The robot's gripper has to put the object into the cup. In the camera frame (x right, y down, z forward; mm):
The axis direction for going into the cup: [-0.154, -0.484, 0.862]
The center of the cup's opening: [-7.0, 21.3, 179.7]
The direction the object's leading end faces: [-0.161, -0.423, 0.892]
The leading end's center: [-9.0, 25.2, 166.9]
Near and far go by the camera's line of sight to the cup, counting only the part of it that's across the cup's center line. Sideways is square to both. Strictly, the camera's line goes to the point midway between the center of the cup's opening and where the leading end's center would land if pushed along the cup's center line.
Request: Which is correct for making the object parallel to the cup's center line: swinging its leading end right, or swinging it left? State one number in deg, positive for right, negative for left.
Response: +1

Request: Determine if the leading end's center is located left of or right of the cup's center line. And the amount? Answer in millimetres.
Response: left, 3.6 mm

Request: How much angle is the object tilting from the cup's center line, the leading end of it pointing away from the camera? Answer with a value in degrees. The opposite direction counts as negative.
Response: +4

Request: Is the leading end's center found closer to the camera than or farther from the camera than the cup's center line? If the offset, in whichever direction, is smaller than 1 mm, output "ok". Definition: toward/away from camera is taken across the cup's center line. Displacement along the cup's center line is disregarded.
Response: closer
